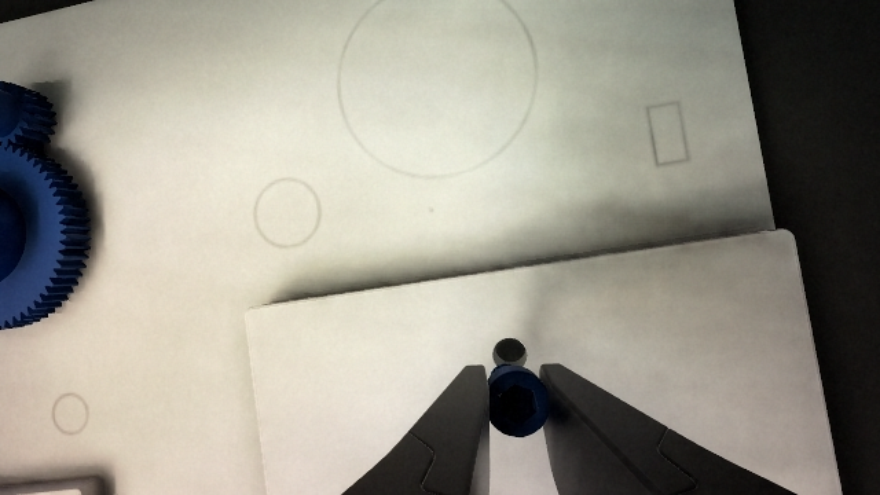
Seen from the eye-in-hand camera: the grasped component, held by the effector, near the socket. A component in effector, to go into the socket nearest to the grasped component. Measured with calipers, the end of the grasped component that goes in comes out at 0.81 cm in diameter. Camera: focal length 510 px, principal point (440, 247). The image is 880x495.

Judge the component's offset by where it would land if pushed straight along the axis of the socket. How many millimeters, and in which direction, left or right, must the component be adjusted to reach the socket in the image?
1.0 mm, right
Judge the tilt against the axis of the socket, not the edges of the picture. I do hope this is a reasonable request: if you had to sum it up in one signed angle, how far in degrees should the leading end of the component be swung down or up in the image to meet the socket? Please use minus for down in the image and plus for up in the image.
+4°
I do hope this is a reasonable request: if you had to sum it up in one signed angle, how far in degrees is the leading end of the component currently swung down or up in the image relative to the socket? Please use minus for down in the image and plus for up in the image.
-4°
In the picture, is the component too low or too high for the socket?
It's too low in the picture.
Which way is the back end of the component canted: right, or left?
It's canted right.
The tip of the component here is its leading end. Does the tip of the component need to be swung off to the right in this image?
Yes.
